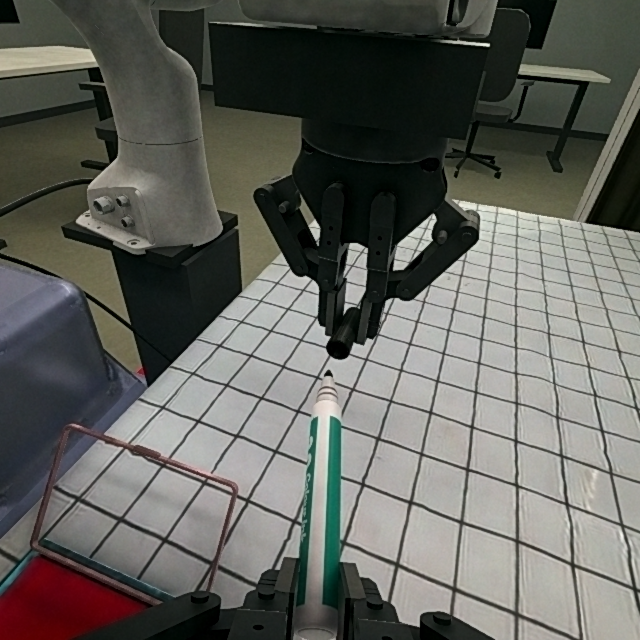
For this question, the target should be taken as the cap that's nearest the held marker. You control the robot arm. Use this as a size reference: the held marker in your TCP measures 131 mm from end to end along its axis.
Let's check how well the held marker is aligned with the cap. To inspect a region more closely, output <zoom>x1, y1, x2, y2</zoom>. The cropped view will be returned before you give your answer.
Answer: <zoom>270, 320, 380, 430</zoom>
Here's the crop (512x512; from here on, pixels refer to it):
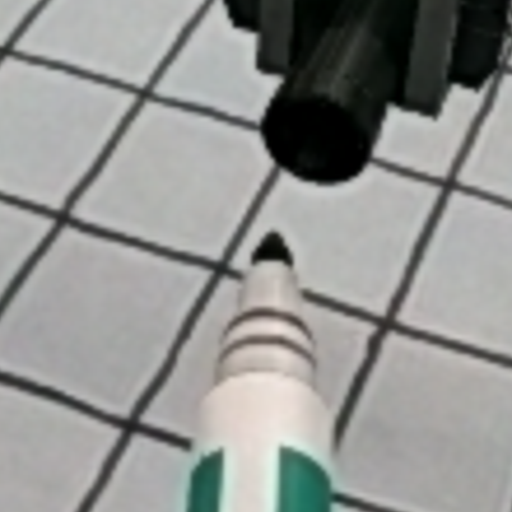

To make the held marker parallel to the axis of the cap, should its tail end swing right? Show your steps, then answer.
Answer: Leading end at (273, 234)
30 mm back along its center line: (264, 414)
If it were straight, that would be at (195, 397)
The difference has a component of 69.9 px right
At about 8.59 px/mm, that's 69.9 / 8.59 = 8.1 mm
Its tail end leans asin(8.1 / 30) = 16° that way, so its leading end points left
Answer: no

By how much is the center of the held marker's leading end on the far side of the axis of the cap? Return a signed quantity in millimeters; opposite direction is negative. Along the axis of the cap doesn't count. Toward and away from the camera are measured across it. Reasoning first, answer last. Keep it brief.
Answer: Leading end at (273, 234), cap at (314, 141)
Gap along the axis ≈ 22.3 mm
Pushed straight in, it lands at (322, 131)
Its miss has a component of 12.7 px closer to the camera
Scale that way ≈ 5.42 px/mm
Offset = 12.7 / 5.42 = 2.3 mm
Answer: -2.3

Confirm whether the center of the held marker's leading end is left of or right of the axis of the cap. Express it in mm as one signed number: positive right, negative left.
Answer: +0.5

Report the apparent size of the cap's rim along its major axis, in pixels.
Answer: 92 px

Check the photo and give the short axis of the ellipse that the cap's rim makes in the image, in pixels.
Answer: 68 px

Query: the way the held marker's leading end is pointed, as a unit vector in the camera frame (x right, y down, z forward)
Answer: [0.05, -0.61, 0.79]

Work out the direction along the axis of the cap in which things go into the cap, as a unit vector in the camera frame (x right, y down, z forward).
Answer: [0.32, -0.54, 0.78]
